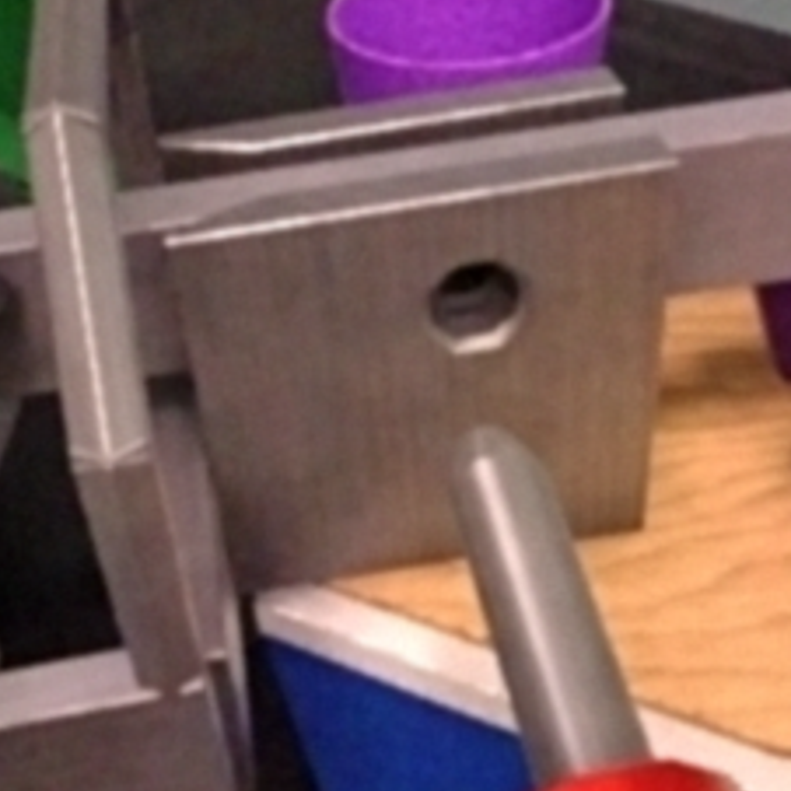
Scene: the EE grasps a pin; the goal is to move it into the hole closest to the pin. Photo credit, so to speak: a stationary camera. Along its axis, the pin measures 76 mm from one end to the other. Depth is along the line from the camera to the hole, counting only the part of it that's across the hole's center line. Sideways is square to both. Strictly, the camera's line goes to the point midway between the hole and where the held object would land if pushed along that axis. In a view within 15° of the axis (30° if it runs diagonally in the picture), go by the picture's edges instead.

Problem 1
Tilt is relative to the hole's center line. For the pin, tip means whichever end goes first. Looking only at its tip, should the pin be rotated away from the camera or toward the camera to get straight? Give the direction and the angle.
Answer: Away from the camera, 10°
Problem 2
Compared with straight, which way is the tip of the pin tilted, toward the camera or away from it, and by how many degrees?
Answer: Toward the camera, 10°
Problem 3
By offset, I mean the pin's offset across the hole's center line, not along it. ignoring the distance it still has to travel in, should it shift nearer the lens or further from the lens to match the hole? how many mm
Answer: further from the lens, 4 mm
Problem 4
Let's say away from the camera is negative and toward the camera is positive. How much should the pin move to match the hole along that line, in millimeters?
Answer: -4 mm
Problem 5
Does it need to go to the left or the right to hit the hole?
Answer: right
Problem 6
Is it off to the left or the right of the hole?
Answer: left
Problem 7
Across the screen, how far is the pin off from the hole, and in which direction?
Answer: 4 mm to the left
